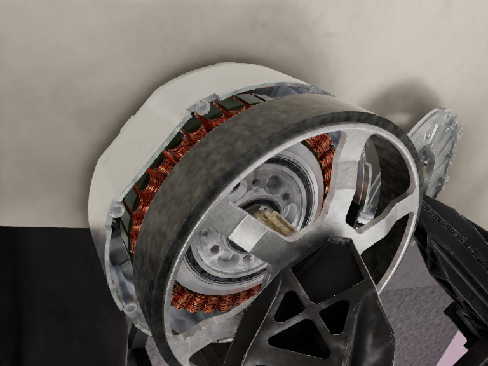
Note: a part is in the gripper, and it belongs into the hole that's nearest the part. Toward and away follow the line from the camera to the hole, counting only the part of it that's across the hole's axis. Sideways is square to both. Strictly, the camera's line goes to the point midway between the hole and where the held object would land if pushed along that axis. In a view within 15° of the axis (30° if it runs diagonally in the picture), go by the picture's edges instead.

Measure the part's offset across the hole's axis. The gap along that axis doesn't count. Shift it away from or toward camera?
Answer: Away
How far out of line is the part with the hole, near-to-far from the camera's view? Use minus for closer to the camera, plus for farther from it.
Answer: -3.4 mm
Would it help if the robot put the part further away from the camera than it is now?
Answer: Yes
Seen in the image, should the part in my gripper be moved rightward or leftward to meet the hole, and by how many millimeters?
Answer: Leftward, 2.8 mm
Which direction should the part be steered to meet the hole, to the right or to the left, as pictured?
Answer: It should be steered to the left.
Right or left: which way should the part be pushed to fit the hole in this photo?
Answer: It should be pushed to the left.
